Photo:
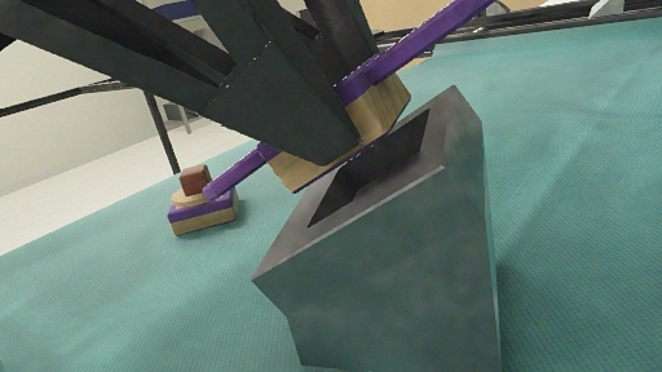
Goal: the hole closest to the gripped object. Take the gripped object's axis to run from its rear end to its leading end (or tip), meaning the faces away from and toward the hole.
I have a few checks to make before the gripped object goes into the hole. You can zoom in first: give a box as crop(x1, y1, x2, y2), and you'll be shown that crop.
crop(230, 50, 490, 310)
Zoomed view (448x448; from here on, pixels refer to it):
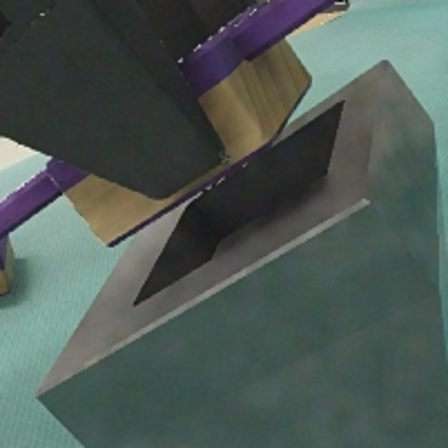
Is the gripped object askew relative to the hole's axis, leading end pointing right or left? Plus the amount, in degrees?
Left, 3.3°
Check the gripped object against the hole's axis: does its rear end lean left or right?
Right
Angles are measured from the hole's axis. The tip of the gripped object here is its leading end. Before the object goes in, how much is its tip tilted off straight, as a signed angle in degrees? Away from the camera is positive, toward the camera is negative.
-3.5°
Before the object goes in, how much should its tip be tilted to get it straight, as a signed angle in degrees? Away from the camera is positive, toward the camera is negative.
+3.5°
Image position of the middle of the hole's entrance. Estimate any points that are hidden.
[242, 198]
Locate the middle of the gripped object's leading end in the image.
[215, 163]
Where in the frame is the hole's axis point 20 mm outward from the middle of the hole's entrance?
[160, 99]
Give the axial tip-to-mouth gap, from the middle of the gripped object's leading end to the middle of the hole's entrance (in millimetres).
6.9 mm
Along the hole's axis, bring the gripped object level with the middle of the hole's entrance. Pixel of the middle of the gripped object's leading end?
[243, 197]
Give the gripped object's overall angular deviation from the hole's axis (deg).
4.8°
